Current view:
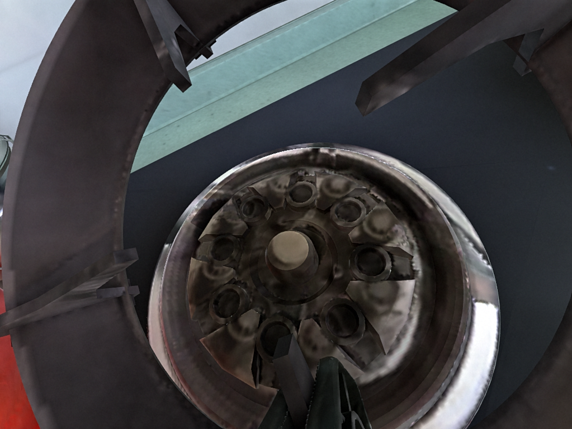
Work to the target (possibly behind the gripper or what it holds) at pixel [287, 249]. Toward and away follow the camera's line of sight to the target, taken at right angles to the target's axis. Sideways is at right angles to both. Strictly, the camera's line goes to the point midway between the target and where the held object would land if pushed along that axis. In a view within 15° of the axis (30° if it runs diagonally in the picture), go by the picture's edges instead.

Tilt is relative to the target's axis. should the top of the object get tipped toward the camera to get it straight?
no

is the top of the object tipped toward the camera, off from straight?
yes

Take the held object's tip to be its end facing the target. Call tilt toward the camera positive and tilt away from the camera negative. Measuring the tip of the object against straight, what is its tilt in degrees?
-18°

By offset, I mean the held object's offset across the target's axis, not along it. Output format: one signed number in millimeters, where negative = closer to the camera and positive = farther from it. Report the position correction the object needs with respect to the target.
-1.3

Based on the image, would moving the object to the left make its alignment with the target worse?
No

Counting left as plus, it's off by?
-6.1 mm

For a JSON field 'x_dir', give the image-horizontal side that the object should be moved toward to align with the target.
left

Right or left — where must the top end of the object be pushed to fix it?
It must be pushed to the right.
